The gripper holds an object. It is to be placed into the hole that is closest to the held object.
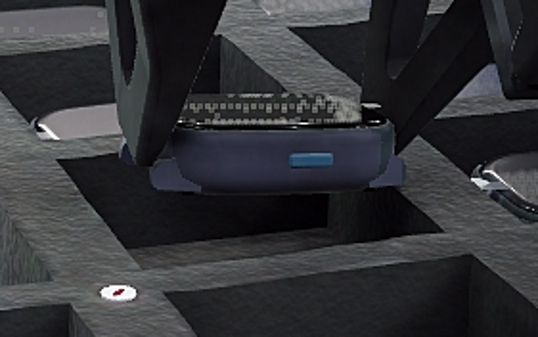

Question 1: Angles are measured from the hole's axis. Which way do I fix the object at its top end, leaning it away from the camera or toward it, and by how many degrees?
Toward the camera, 10°
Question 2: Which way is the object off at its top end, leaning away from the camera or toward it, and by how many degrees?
Away from the camera, 10°
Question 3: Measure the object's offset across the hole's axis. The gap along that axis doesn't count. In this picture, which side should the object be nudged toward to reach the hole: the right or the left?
It should be nudged toward the left.
